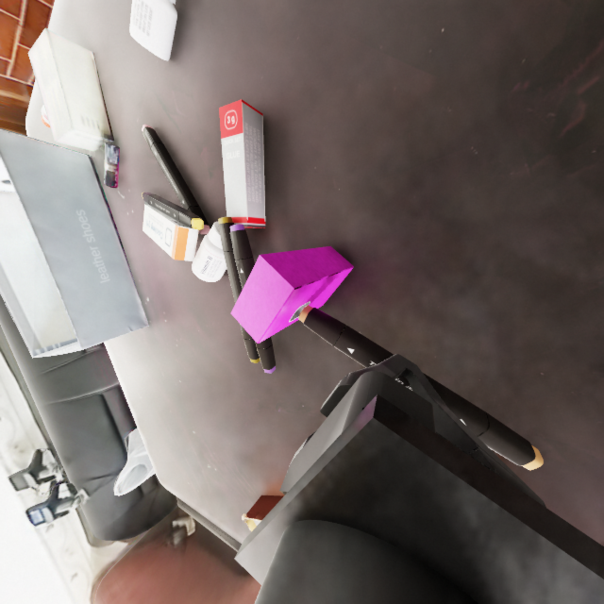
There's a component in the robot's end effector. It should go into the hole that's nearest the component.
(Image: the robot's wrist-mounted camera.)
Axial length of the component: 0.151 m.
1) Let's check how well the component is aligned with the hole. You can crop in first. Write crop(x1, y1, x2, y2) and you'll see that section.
crop(270, 290, 380, 400)
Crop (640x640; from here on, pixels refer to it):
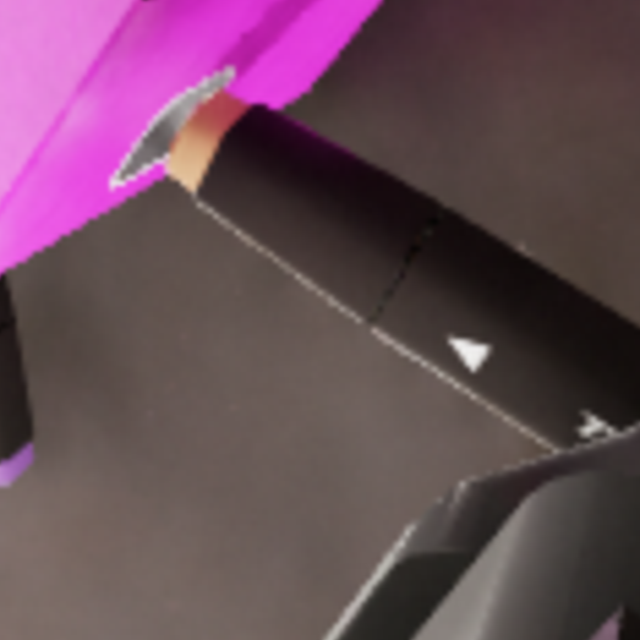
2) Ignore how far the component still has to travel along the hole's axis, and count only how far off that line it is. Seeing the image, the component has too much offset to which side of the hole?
The right
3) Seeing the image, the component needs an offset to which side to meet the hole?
The left
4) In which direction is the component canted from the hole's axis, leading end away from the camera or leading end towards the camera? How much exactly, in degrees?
0°
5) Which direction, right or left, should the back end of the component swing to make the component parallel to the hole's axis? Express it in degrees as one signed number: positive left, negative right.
+12
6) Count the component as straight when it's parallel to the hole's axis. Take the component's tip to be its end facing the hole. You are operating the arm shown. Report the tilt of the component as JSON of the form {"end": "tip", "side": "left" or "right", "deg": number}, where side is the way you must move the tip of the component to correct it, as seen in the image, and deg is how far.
{"end": "tip", "side": "right", "deg": 12}
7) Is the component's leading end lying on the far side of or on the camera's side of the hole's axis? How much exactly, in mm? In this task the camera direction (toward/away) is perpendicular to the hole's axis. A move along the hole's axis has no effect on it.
Unclear from this view: probably between 8.0 mm to the camera's side and 5.0 mm to the far side. I'd look again from closer, or from another side.
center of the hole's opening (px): (172, 127)
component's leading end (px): (190, 127)
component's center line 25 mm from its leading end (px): (368, 241)
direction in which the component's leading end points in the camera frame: [-0.82, -0.52, 0.23]
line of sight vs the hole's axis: 78°
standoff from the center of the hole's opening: 1.8 mm
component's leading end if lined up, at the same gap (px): (183, 138)
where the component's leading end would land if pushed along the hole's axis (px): (180, 116)
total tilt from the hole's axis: 12°
